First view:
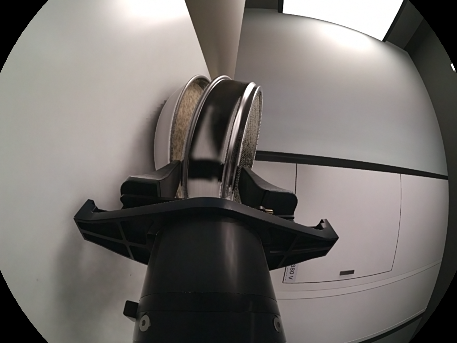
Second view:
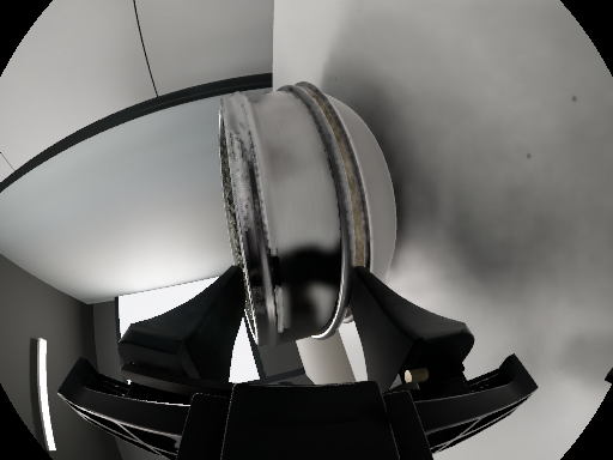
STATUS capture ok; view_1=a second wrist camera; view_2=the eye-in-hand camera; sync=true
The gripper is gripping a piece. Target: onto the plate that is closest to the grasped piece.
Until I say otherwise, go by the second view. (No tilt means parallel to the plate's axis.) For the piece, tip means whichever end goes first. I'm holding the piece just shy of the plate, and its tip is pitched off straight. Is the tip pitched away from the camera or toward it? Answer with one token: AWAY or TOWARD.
AWAY

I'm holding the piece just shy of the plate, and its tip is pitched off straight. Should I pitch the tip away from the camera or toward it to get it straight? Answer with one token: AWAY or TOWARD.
TOWARD

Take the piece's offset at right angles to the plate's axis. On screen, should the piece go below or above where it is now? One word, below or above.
above

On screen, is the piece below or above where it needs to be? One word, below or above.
below

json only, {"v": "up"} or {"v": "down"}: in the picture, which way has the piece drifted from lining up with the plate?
{"v": "down"}

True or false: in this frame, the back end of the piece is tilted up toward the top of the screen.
True

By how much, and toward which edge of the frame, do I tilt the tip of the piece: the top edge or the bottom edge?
3.2° toward the top edge

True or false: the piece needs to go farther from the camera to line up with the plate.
True
